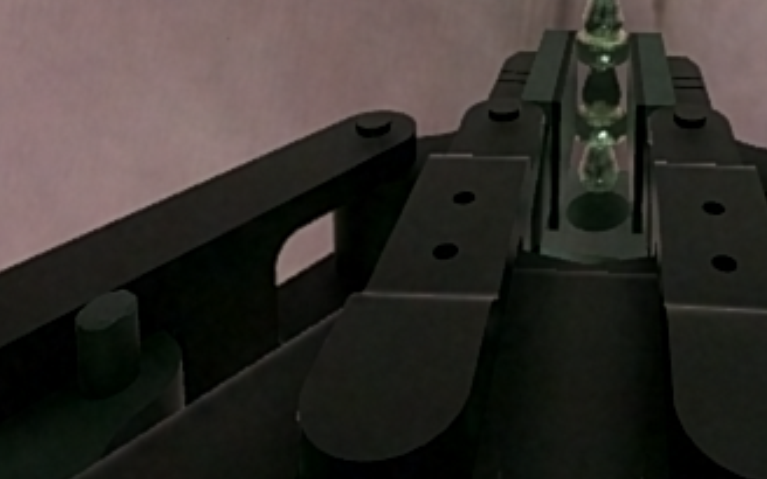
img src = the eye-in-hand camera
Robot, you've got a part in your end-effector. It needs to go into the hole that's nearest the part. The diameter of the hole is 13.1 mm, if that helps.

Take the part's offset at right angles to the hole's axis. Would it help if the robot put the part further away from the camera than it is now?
No
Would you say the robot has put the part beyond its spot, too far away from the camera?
Yes
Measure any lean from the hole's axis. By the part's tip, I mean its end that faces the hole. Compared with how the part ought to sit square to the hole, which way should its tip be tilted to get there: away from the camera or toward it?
Away from the camera
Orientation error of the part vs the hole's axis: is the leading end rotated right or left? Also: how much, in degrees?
Left, 5°
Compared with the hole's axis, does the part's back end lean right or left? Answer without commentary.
Right
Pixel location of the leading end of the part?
(598, 185)
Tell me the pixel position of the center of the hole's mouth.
(597, 210)
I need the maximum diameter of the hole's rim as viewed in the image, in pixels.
64 px
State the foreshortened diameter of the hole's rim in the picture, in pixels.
42 px
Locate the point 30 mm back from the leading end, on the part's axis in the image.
(601, 46)
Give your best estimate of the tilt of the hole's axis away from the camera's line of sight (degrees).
55°
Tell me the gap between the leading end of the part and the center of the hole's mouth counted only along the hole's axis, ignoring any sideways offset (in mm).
2.2 mm
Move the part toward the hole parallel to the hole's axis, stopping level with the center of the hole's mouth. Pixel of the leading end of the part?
(599, 194)
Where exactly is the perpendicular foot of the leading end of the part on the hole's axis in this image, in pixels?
(597, 200)
